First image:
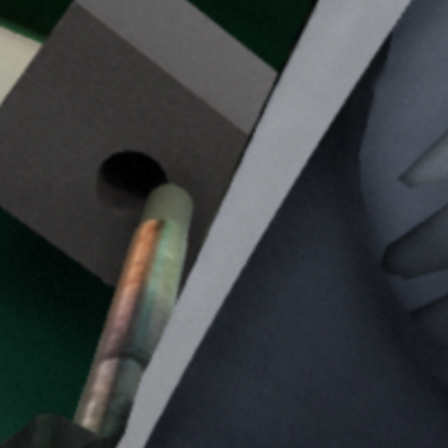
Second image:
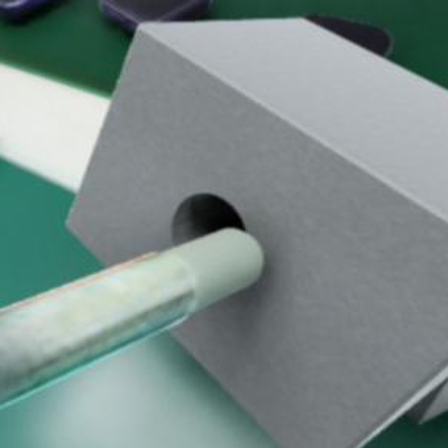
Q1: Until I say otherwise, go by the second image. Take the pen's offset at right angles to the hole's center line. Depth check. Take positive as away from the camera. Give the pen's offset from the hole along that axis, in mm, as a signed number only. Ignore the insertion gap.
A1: -7.5
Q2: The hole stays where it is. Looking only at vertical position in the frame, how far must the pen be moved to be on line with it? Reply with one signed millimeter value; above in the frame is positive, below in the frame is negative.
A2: +4.7 mm
